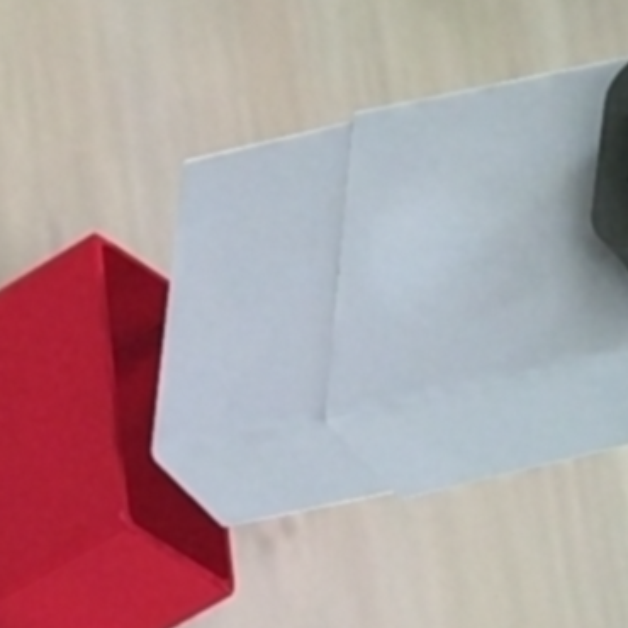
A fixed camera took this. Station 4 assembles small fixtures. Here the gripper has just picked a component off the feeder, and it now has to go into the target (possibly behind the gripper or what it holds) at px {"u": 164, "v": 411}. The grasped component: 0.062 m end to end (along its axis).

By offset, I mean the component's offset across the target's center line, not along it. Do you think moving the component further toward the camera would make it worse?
Yes

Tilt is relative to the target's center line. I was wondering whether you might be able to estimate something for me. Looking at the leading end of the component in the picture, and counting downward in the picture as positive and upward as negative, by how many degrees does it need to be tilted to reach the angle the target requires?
+16°

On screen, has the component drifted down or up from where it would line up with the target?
Up

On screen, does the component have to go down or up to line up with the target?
Down

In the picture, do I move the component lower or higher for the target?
Move it lower in the picture.
